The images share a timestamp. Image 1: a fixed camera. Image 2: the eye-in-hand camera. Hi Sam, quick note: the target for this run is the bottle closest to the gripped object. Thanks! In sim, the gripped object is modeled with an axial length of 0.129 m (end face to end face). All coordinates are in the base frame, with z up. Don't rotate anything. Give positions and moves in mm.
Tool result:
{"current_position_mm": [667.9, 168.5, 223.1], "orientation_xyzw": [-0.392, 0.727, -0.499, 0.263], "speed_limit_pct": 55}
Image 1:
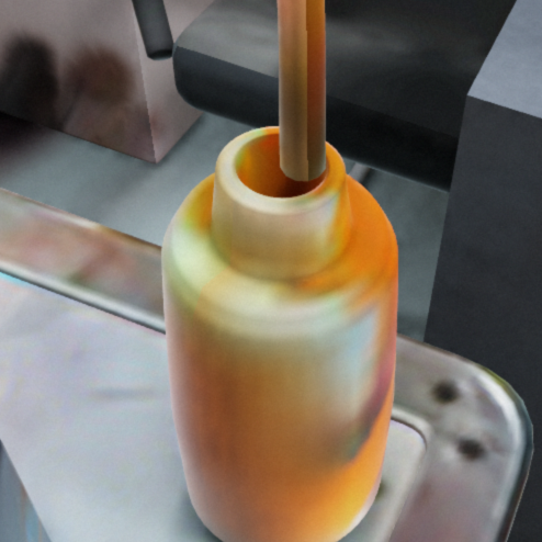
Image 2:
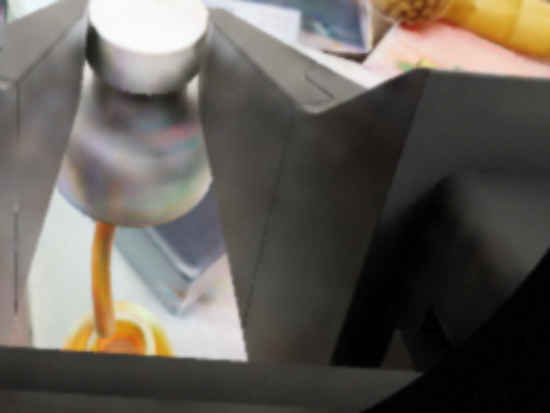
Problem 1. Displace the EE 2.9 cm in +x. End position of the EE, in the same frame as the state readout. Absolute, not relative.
[696.9, 168.5, 223.1]
